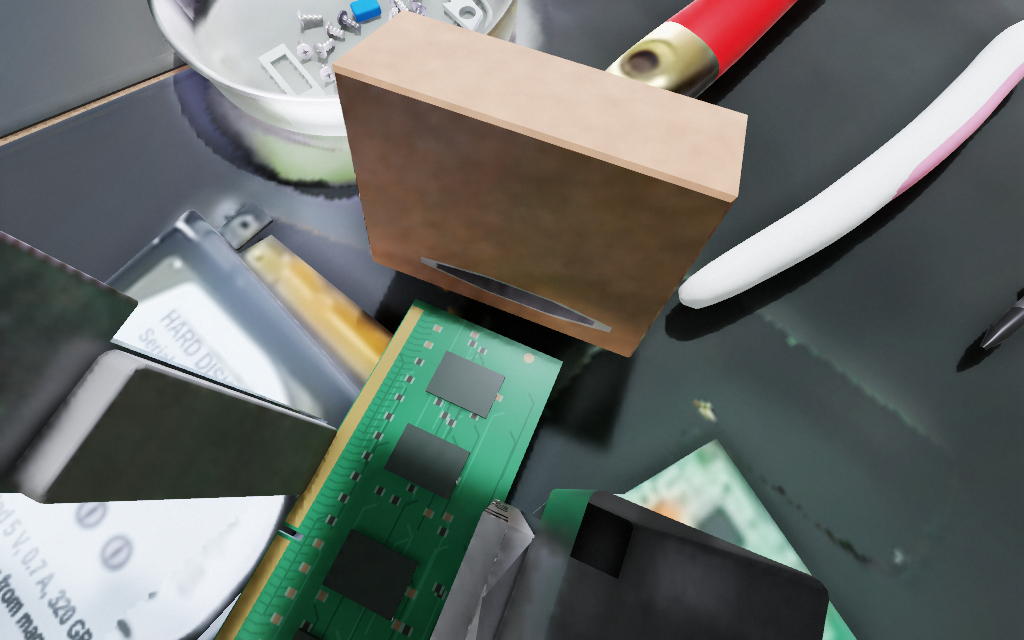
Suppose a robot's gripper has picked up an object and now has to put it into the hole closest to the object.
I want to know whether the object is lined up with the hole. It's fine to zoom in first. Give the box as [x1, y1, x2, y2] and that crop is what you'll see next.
[240, 20, 860, 640]
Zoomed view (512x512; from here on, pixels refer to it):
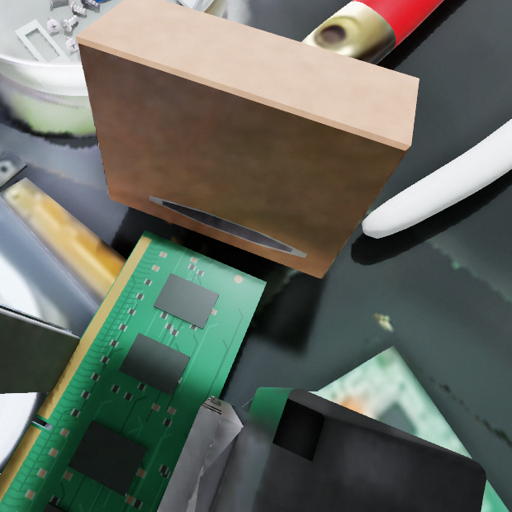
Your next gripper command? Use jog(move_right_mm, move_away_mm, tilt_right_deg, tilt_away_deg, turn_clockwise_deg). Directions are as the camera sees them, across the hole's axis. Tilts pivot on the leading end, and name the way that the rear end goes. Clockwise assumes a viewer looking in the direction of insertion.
jog(1.3, -5.4, 0, -12, 0)
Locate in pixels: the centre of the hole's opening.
(225, 226)
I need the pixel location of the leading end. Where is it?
(204, 256)
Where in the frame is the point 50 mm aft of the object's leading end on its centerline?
(82, 497)
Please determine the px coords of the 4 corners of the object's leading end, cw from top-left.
(145, 229), (266, 282), (266, 283), (145, 231)
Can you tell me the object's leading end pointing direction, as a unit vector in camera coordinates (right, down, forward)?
[0.41, -0.84, 0.37]
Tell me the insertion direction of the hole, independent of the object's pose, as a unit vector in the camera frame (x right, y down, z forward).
[0.35, -0.75, 0.56]
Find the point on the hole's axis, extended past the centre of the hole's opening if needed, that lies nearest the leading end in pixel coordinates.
(215, 247)
